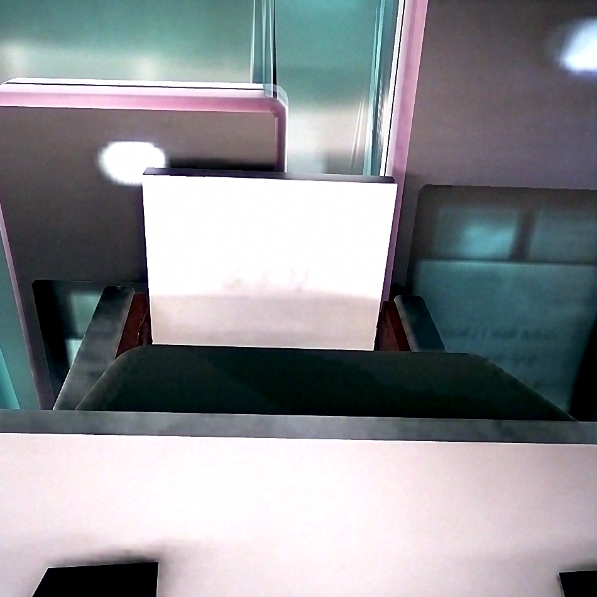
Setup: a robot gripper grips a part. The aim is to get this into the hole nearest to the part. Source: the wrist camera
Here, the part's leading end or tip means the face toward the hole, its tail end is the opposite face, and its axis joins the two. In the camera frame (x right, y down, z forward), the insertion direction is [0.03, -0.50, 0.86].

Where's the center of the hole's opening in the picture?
(158, 423)
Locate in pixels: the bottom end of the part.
(263, 341)
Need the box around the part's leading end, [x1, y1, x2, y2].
[145, 166, 392, 472]
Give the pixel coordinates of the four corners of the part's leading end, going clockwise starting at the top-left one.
(145, 166), (392, 175), (351, 472), (163, 469)
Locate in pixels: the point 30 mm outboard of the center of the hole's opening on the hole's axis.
(125, 534)
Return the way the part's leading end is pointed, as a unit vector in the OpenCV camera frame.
[-0.02, -0.49, 0.87]
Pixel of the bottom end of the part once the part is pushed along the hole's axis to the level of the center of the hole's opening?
(263, 335)
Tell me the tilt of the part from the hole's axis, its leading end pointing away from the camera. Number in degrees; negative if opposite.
1
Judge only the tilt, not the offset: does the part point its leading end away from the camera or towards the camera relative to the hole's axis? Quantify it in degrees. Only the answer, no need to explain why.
1 degree away
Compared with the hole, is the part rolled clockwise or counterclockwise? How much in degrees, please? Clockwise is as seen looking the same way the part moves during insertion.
1 degree clockwise
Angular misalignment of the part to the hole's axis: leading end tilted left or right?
Left
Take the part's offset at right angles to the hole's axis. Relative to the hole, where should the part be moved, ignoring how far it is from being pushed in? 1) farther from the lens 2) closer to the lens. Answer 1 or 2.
1
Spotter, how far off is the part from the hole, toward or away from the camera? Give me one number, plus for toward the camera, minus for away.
+27.4 mm
